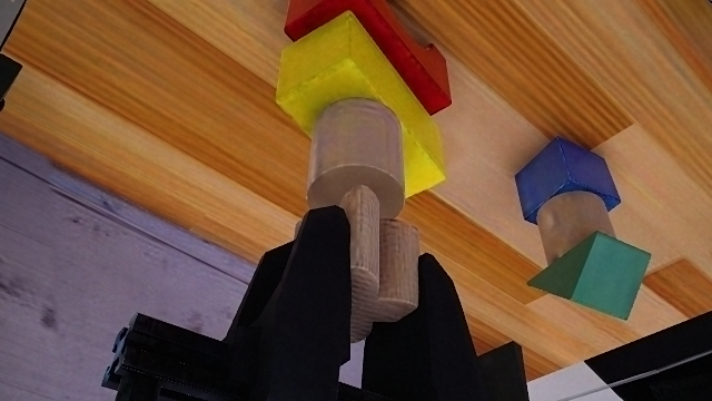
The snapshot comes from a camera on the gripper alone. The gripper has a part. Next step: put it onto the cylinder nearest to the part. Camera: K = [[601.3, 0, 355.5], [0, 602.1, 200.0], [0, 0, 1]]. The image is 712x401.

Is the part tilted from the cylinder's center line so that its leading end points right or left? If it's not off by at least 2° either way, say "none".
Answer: none

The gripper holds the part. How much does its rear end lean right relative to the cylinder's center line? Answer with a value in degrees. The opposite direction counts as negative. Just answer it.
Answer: -1

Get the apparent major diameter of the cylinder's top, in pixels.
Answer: 99 px

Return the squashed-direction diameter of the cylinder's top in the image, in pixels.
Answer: 67 px

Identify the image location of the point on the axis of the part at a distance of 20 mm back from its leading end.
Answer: (354, 292)

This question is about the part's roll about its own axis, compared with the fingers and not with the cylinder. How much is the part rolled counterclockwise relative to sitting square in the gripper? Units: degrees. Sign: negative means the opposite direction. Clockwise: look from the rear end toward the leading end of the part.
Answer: -11

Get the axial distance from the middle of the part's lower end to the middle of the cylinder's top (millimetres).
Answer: 15.3 mm

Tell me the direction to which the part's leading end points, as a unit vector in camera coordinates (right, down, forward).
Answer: [0.03, -0.74, 0.67]

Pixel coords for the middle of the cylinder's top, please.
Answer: (355, 200)

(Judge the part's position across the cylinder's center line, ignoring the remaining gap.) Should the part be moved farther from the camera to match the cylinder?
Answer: Yes

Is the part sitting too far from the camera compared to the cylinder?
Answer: No

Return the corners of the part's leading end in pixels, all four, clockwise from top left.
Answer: (288, 225), (361, 181), (425, 231), (353, 268)

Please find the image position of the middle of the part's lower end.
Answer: (356, 228)

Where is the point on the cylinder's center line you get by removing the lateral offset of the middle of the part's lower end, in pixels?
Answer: (354, 242)

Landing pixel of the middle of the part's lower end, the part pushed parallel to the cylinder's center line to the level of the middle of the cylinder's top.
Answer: (357, 186)

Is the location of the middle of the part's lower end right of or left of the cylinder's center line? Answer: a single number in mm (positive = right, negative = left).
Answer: 0.5

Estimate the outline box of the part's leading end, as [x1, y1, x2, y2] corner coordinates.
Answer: [288, 181, 425, 268]

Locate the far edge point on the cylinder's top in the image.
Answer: (355, 232)

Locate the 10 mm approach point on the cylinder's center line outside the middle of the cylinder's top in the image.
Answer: (355, 227)
